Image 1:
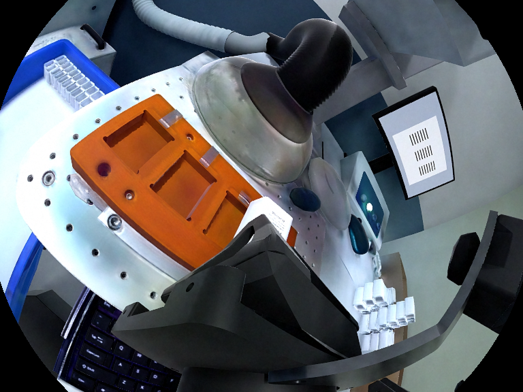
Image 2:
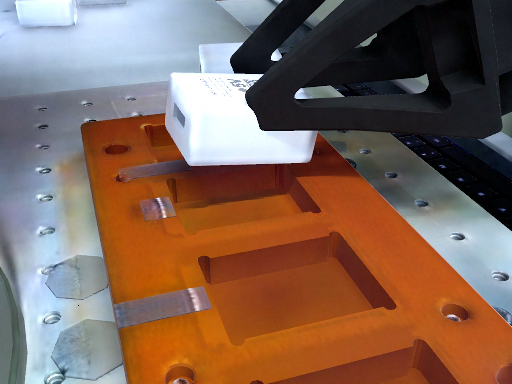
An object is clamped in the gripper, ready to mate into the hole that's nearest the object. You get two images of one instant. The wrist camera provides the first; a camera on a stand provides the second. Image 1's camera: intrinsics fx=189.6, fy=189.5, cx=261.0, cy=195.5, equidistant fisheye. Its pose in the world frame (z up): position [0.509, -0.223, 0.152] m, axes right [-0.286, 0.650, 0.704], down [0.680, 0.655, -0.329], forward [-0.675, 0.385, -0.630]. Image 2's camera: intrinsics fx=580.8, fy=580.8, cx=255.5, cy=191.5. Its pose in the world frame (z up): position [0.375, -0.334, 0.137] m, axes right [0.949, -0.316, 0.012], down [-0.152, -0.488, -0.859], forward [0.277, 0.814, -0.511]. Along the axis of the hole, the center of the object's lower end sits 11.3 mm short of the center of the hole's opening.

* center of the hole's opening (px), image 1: (232, 223)
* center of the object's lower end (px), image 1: (253, 235)
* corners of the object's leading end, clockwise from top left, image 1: (249, 201), (276, 222), (258, 269), (226, 251)
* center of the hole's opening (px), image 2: (240, 195)
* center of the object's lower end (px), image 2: (235, 145)
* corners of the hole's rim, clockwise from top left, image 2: (164, 179), (283, 161), (323, 212), (186, 236)
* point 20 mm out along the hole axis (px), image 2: (240, 144)
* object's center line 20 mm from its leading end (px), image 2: (244, 95)
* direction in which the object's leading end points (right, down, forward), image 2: [-0.18, 0.86, 0.49]
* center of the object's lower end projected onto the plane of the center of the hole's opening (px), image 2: (235, 172)
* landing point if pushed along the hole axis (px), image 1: (244, 237)
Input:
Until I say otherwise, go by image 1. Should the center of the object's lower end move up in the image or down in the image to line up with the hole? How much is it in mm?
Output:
up, 15 mm
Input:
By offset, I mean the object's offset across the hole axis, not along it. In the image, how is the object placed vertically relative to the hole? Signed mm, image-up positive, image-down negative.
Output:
-15 mm
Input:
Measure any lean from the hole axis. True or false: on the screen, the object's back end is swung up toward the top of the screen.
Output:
False
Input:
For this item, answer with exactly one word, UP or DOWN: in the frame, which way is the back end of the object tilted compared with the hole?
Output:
DOWN
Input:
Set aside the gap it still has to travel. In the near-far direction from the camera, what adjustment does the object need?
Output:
Move it nearer the camera.
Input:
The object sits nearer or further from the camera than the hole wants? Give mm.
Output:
Further, 8 mm.
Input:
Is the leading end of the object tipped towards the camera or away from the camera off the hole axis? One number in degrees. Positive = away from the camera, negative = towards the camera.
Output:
9
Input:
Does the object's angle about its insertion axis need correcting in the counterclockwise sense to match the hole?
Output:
No.
